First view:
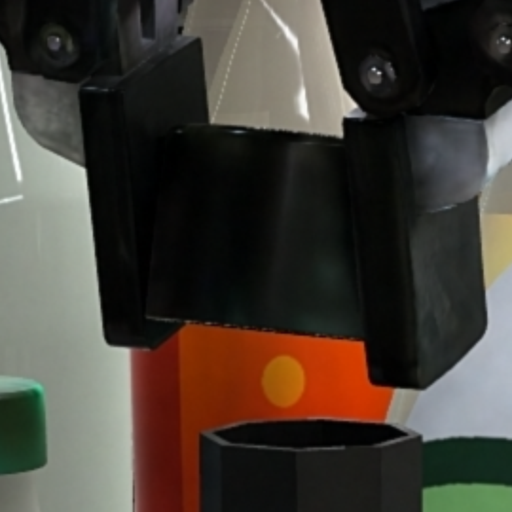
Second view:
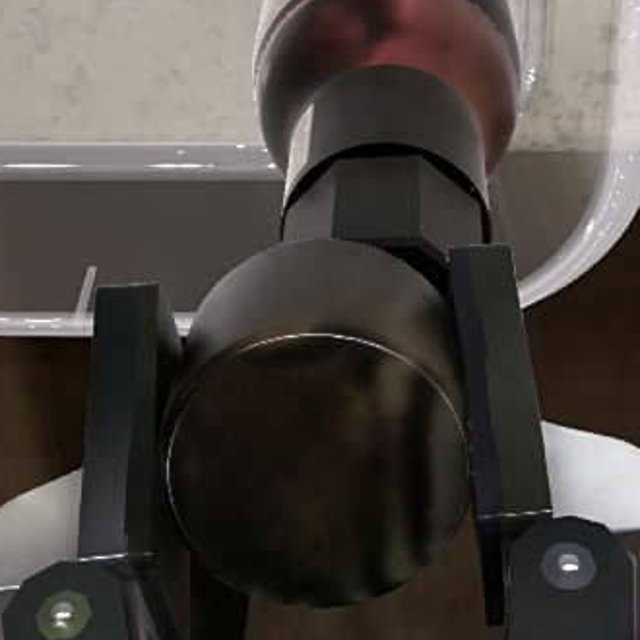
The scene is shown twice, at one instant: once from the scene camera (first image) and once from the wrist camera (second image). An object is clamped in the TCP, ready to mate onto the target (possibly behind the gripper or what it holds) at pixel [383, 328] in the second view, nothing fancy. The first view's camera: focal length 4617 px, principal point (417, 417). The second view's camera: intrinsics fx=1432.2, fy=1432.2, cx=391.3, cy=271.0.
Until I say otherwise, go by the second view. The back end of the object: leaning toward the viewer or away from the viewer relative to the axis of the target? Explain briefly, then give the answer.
If it were straight, the object would be seen about 36° from end-on
It's seen about 26° from end-on
Its back end leans 36 - 26 = 10° toward the viewer, so its leading end points away from the viewer
Final answer: toward
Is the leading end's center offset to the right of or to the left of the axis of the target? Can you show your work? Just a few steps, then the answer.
Leading end at (324, 371), target at (383, 328)
Gap along the axis ≈ 12.5 mm
Pushed straight on, it lands at (329, 314)
Its miss has a component of 54.6 px to the left
Scale that way ≈ 7.82 px/mm
Offset = 54.6 / 7.82 = 7.0 mm
Final answer: left
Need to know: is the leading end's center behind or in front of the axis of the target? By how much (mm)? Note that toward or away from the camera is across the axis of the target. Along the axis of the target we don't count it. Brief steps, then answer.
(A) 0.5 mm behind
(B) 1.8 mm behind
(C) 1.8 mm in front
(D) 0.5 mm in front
The second view: leading end at (324, 371), target at (383, 328)
The first view: leading end at (274, 333), target at (310, 433)
Let g be the gap along the axis, d the offset away from the second view's camera, and s the offset to the right in the second view
s ≈ -7.0 mm
In the second view it looks 5.3 mm out along the axis: 0.56 g + 0.83 d + 0.03 s = 5.3
In the first view it looks 13.2 mm out along the axis: 0.99 g - 0.12 d - 0.09 s = 13.2
Solving: g = 12.5 mm, d = -1.8 mm
Final answer: C
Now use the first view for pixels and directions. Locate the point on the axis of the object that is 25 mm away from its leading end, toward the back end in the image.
(296, 142)
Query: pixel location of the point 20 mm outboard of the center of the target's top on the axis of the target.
(309, 280)
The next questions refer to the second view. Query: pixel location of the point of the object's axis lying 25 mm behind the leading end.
(318, 475)
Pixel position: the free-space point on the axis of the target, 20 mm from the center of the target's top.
(380, 424)
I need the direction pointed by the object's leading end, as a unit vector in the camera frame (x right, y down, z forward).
[-0.02, -0.37, 0.93]
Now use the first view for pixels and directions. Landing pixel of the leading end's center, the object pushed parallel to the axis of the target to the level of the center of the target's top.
(275, 427)
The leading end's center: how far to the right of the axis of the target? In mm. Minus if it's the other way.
-4.6
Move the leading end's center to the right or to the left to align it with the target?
right
